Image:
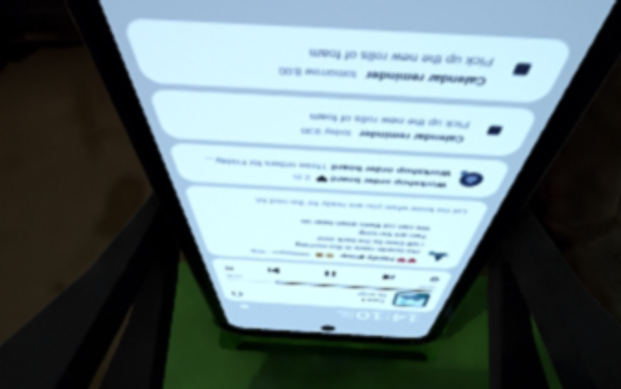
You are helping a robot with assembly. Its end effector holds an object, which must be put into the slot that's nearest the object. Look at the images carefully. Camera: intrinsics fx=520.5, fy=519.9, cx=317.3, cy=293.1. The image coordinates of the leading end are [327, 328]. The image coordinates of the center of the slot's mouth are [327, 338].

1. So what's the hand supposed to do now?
Tilt the object's back end 3 deg to the left, pivoting on its leading end. Move the object 3 mm toward the viewer. Then push it straight in.

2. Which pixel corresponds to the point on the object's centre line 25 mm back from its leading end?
[329, 301]

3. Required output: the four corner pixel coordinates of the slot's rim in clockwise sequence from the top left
[223, 316], [438, 328], [438, 362], [217, 348]

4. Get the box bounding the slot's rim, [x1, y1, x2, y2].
[217, 316, 438, 362]

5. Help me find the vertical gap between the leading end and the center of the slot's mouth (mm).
3

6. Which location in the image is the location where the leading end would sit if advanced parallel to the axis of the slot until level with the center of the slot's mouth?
[327, 330]
